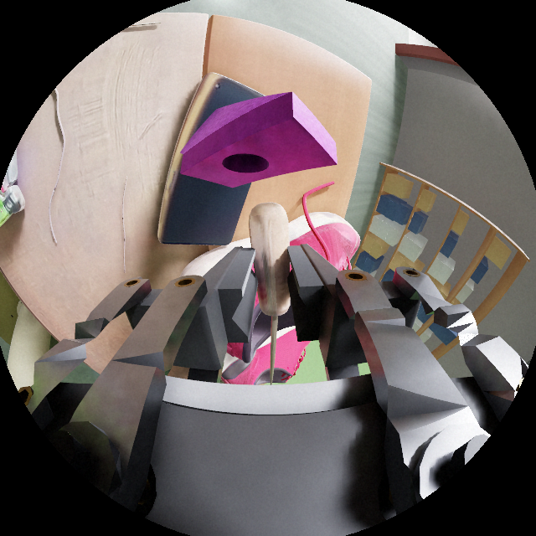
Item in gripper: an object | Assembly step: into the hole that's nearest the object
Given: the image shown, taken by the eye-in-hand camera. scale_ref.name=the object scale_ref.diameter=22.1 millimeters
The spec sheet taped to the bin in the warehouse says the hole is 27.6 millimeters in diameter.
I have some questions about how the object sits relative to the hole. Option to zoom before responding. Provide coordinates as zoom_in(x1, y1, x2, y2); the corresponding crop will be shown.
zoom_in(110, 110, 420, 420)
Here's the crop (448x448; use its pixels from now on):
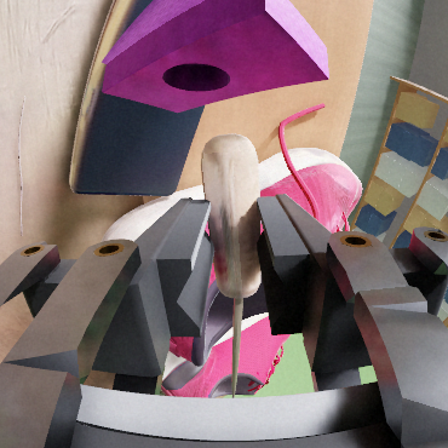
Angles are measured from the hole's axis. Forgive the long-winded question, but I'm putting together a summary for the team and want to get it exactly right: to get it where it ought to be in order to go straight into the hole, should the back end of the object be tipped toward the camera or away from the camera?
Toward
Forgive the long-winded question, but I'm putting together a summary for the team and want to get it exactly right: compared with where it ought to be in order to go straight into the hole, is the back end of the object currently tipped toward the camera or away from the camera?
Away
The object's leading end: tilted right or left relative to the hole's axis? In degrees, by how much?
left, 8°
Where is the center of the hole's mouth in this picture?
[196, 78]
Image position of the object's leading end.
[227, 134]
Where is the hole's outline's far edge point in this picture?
[197, 91]
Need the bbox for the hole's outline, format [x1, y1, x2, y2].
[162, 63, 230, 91]
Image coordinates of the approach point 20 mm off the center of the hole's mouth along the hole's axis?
[193, 123]
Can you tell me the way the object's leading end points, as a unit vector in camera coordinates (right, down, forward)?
[-0.08, -0.93, -0.35]
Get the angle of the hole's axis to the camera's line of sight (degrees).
65°
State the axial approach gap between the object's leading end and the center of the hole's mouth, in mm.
25 mm
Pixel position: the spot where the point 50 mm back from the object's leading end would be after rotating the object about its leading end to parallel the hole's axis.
[222, 264]
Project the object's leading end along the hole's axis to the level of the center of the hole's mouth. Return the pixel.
[229, 76]
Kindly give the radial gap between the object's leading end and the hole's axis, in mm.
14 mm
